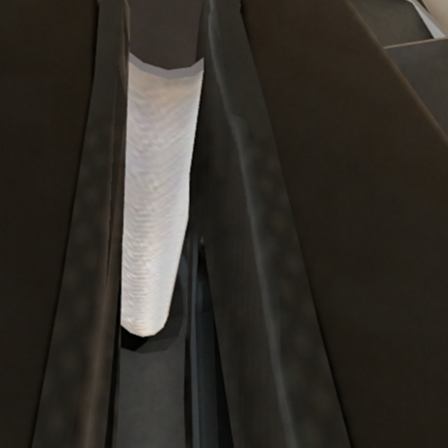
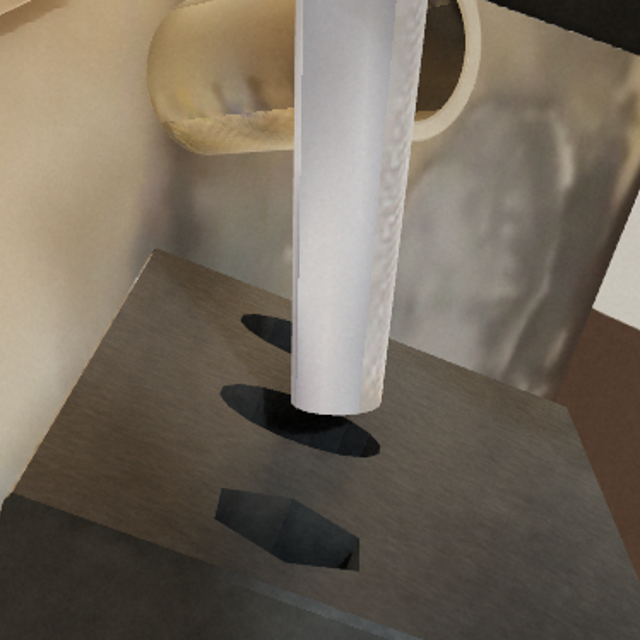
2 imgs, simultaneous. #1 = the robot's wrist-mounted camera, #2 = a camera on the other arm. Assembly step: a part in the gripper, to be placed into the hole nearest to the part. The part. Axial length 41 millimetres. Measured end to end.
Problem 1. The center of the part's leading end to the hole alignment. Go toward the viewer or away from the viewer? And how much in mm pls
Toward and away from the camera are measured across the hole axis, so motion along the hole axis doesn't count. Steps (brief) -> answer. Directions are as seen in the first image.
The first image: leading end at [138, 299], hole at [138, 276]
The second image: leading end at [336, 403], hole at [301, 420]
Let g be the gap along the axis, d the offset away from the first image's camera, and s the offset downward in the first image
s ≈ 1.7 mm
In the first image it looks -0.7 mm out along the axis: 0.27 g + 0.96 d - 0.03 s = -0.7
In the second image it looks 2.0 mm out along the axis: 0.96 g + 0.28 d + 0.06 s = 2.0
Solving: g = 2.4 mm, d = -1.3 mm
=> away, 1.3 mm
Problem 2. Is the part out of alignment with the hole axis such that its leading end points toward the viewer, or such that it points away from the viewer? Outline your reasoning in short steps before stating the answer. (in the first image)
Leading end at [138, 299]
30 mm back along its center line: [150, 115]
If it were straight, that would be at [277, 254]
The difference has a component of 60.6 px toward the viewer
At about 16.87 px/mm, that's 60.6 / 16.87 = 3.6 mm
Its tail end leans asin(3.6 / 30) = 7° that way, so its leading end points away from the viewer
=> away
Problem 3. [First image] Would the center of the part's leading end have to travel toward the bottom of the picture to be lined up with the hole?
no
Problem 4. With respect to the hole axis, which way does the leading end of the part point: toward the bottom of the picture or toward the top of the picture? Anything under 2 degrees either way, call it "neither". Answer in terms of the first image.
down
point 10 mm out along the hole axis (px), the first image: [173, 263]
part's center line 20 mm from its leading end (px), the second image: [355, 93]
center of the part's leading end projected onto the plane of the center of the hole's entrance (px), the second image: [324, 433]
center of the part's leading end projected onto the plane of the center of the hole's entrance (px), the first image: [130, 301]
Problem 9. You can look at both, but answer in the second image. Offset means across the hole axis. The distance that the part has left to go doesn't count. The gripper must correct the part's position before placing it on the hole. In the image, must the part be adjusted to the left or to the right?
To the left
